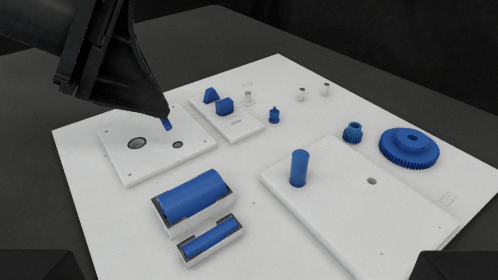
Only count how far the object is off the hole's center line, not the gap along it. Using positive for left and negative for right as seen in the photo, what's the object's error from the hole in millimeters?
+5 mm
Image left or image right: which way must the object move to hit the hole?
Image right
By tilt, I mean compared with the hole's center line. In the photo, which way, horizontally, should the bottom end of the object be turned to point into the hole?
Left
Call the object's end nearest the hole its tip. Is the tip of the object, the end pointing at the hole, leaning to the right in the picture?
Yes
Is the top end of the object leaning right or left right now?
Left
